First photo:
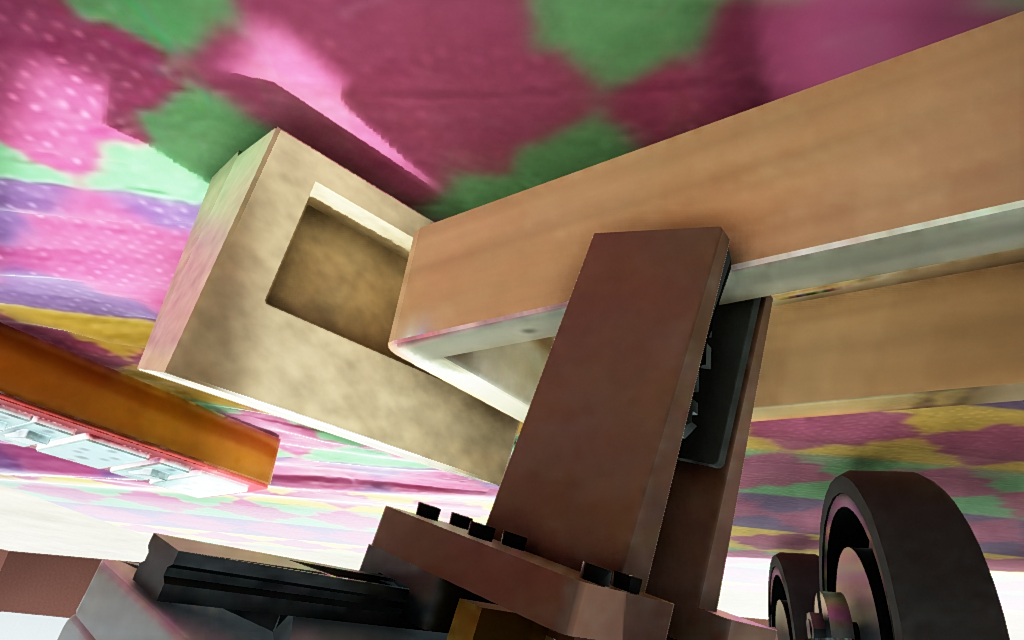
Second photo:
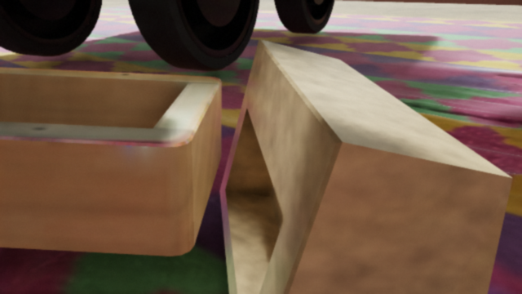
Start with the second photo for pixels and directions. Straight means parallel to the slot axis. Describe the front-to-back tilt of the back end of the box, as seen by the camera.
Leaning away from the camera

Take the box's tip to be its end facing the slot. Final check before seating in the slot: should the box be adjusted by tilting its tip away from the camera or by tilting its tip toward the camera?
It should be adjusted by tilting its tip 14° away from the camera.

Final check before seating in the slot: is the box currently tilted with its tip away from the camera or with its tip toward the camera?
It is tilted with its tip 14° toward the camera.

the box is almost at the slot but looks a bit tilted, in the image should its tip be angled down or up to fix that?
its tip should be angled down.

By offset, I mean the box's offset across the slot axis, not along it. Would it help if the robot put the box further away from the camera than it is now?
No

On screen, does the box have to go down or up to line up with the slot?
Down

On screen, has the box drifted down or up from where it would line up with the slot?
Up
